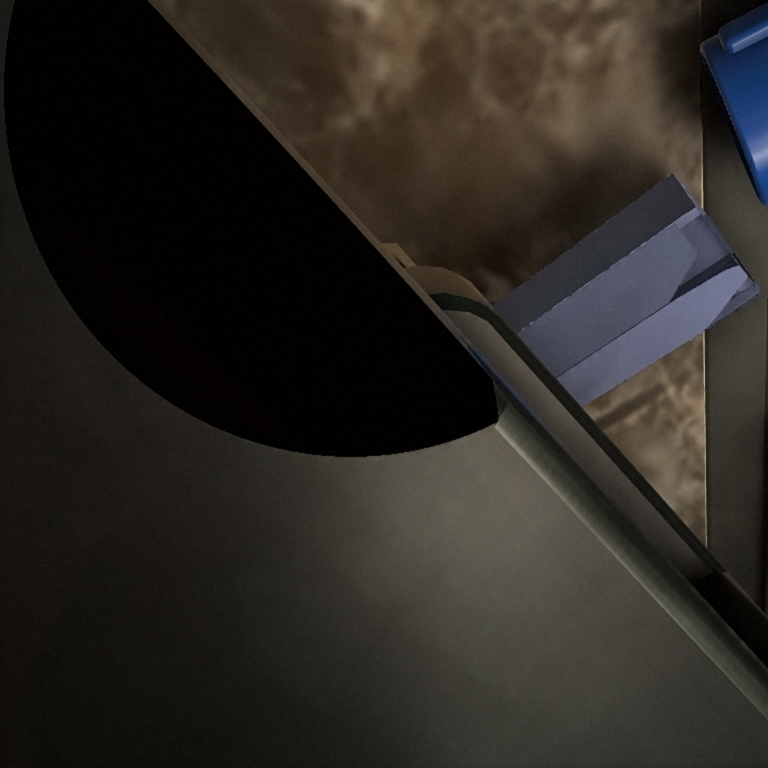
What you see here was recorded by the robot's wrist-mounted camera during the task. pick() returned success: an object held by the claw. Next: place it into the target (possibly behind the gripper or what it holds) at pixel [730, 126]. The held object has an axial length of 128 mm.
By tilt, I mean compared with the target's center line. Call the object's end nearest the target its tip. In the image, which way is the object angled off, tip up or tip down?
Tip up

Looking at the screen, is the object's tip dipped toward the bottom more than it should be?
No

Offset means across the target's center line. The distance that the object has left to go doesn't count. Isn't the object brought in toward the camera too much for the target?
Yes

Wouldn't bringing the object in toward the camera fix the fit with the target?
No

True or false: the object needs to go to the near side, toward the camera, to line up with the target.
False

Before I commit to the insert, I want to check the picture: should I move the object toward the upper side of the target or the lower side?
Move it toward the upper side in the picture.

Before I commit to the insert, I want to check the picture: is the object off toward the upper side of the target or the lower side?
It's off toward the lower side in the picture.

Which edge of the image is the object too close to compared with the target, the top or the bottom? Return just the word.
bottom
